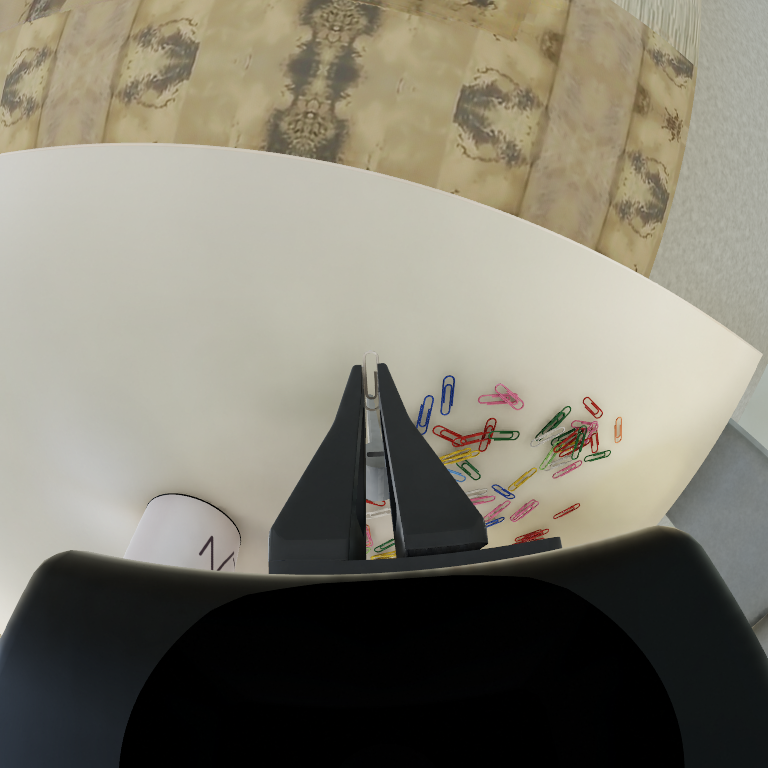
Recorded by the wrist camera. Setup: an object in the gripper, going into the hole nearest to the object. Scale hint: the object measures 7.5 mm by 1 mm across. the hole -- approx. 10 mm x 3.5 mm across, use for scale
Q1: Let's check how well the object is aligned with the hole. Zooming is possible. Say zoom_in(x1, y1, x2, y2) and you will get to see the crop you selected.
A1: zoom_in(300, 330, 460, 490)
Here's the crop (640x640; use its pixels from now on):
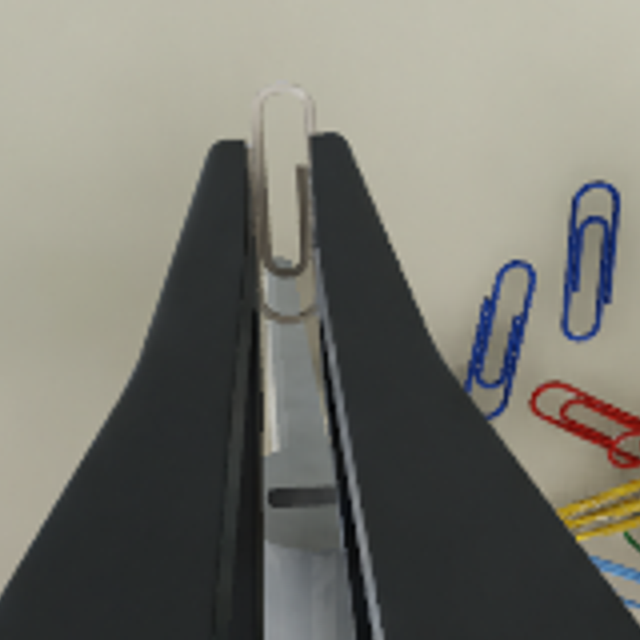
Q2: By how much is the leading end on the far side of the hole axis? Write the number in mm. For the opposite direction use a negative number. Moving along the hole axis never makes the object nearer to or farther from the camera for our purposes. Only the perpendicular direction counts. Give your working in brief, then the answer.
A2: Leading end at (291, 324), hole at (311, 496)
Gap along the axis ≈ 23.2 mm
Pushed straight in, it lands at (292, 497)
Its miss has a component of 1.3 px nearer to the camera
Scale that way ≈ 5.58 px/mm
Offset = 1.3 / 5.58 = 0.2 mm
Answer: -0.2
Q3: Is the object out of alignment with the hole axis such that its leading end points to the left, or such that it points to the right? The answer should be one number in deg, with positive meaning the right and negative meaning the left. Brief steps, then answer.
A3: Leading end at (291, 324)
20 mm back along its center line: (279, 151)
If it were straight, that would be at (290, 151)
The difference has a component of 10.9 px to the left
At about 10.24 px/mm, that's 10.9 / 10.24 = 1.1 mm
Its rear end leans asin(1.1 / 20) = 3° that way, so its leading end points to the right
Answer: 3
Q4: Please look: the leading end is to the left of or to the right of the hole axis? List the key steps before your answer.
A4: Leading end at (291, 324), hole at (311, 496)
Gap along the axis ≈ 23.2 mm
Pushed straight in, it lands at (292, 497)
Its miss has a component of 18.6 px to the left
Scale that way ≈ 8.88 px/mm
Offset = 18.6 / 8.88 = 2.1 mm
Answer: Left
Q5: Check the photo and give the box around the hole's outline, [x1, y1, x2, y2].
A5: [266, 484, 355, 508]
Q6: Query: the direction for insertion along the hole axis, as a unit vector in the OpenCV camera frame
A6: [-0.01, 0.88, 0.48]
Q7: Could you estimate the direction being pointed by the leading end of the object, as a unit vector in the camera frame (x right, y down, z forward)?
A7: [0.04, 0.88, 0.47]
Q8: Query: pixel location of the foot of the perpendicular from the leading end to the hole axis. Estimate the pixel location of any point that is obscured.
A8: (311, 323)
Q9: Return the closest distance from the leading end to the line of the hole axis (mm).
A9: 2.1 mm
